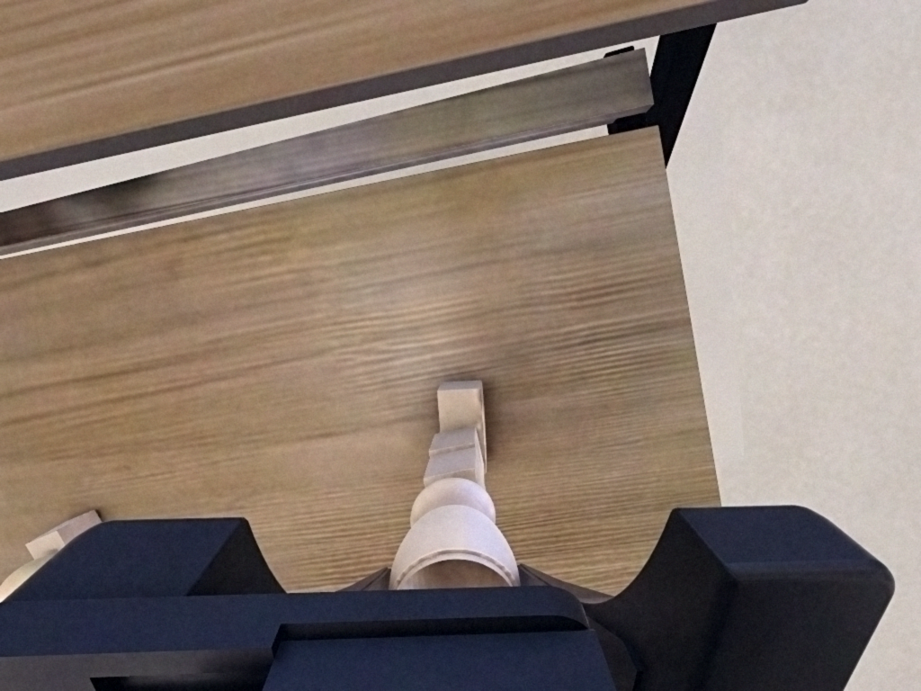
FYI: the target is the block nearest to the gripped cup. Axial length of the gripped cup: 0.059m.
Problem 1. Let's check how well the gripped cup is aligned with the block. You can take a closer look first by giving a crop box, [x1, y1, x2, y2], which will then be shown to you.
[370, 470, 560, 660]
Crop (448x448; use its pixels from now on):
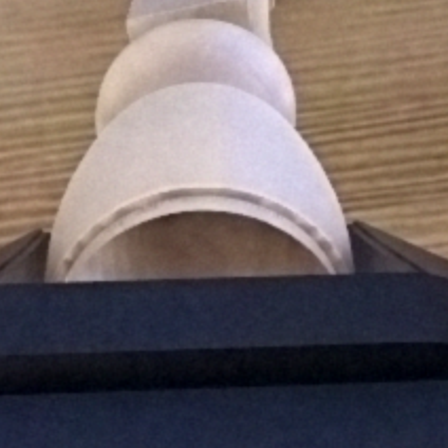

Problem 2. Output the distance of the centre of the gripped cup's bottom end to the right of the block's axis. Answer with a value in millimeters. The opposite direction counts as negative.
0

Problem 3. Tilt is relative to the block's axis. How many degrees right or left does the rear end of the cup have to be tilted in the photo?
5° left.

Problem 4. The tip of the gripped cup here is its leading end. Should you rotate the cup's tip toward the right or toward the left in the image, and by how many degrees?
Toward the right, 5°

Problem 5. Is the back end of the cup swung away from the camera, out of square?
No

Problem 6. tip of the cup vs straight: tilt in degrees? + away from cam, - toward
+2°

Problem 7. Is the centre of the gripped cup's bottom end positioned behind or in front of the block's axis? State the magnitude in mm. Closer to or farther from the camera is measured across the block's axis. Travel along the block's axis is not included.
in front, 3 mm

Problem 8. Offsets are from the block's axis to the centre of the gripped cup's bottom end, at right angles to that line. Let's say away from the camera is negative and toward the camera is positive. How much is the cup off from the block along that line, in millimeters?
+3 mm
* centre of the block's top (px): (199, 69)
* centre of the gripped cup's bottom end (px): (196, 111)
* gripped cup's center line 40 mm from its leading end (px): (199, 250)
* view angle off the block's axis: 30 deg
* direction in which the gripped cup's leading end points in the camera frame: [-0.03, -0.12, 0.99]
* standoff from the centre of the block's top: 21 mm
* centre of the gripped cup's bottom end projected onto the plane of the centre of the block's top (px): (202, 59)
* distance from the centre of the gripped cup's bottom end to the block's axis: 3 mm
